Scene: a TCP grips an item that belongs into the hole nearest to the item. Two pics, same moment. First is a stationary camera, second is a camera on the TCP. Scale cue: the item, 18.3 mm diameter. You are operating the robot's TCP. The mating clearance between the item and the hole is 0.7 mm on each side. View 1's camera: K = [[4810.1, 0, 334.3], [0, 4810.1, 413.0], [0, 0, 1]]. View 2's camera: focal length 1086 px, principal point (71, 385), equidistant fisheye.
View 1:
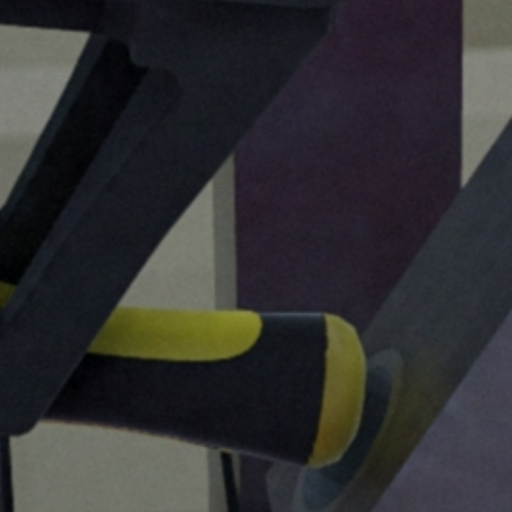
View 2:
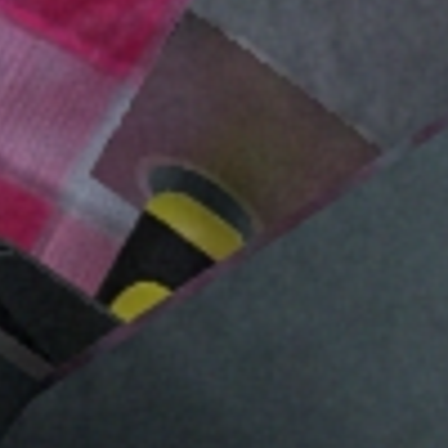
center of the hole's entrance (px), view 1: (347, 438)
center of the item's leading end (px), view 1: (357, 395)
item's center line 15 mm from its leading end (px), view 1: (232, 380)
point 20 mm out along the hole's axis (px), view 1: (205, 361)
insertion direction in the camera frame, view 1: [0.84, 0.45, 0.30]
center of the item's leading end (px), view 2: (212, 214)
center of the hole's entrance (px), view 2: (200, 206)
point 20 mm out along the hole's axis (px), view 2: (132, 305)
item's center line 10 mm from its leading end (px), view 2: (174, 267)
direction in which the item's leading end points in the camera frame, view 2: [0.58, -0.80, -0.16]
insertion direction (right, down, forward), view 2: [0.55, -0.80, 0.23]
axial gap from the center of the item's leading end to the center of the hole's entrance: 3 mm
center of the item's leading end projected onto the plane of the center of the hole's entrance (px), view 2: (221, 201)
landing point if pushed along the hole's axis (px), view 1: (375, 405)
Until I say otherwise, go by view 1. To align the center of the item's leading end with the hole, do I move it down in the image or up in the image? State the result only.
down
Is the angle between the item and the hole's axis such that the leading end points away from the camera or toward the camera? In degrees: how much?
toward, 8 degrees
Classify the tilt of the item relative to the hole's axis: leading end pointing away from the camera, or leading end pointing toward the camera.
toward
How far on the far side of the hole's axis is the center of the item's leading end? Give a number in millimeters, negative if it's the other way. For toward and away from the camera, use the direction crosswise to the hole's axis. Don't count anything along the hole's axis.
-4
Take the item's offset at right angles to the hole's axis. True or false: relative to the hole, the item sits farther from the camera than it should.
False
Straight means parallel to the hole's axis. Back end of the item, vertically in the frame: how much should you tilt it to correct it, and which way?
22°, up
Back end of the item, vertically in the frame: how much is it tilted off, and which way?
22°, down
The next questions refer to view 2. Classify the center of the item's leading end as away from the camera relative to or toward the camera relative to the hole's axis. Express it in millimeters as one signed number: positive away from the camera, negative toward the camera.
-6
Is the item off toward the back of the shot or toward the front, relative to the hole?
Toward the front
